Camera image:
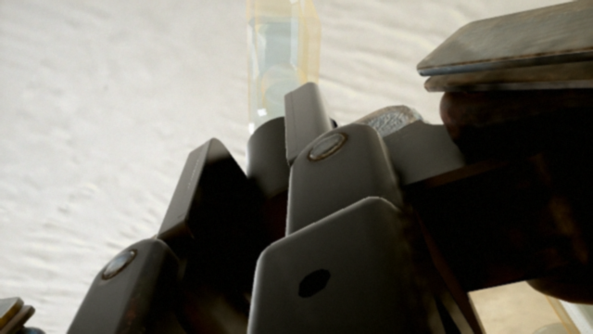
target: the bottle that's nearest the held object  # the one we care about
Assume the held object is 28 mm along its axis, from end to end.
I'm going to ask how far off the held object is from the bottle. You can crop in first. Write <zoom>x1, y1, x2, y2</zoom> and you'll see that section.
<zoom>190, 40, 370, 220</zoom>
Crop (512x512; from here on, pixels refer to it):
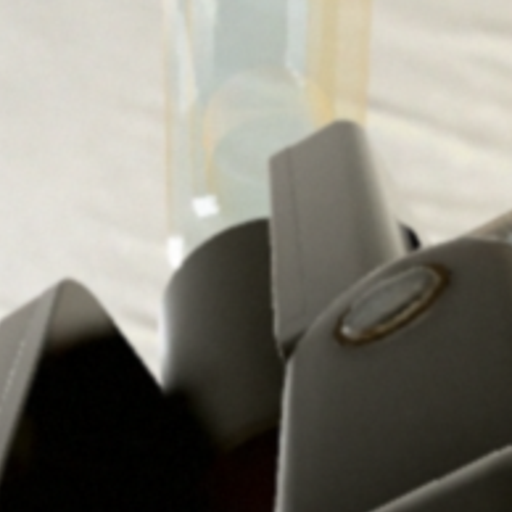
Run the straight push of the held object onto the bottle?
Not yet. Move the held object 0.0015 m right and 0.0035 m closer to the camera. Then guide it straight on.
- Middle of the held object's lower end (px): (278, 324)
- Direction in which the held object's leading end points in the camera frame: [-0.11, -0.53, 0.84]
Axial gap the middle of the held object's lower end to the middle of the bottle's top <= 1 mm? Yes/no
No
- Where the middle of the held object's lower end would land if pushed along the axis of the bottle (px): (264, 215)
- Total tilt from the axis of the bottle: 2 degrees
